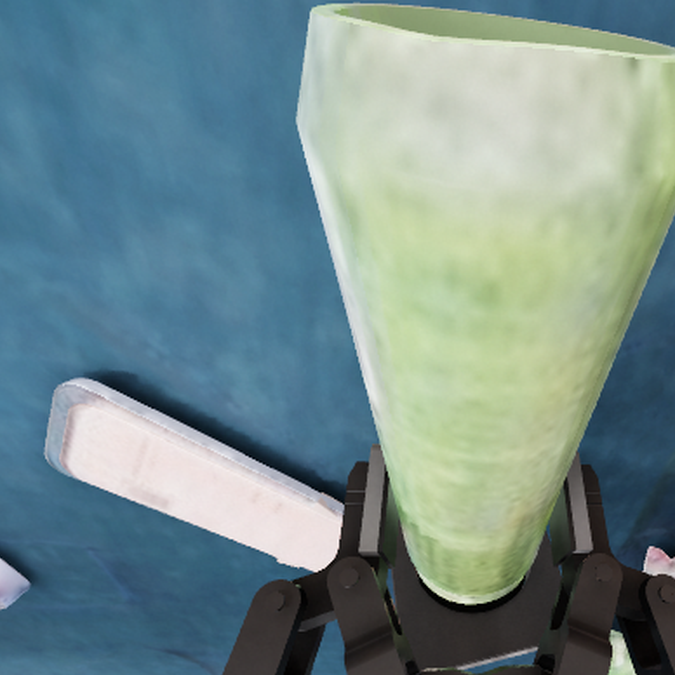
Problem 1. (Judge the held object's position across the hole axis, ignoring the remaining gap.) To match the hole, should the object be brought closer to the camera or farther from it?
Farther
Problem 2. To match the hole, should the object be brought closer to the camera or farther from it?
Farther
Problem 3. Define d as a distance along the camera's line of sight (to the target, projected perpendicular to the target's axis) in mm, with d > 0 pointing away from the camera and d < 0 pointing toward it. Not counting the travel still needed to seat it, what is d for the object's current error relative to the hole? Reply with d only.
-6
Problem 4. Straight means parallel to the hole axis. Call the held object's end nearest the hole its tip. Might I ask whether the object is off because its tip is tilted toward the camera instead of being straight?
Yes
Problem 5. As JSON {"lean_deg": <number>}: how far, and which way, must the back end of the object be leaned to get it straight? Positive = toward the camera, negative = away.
{"lean_deg": 6.5}
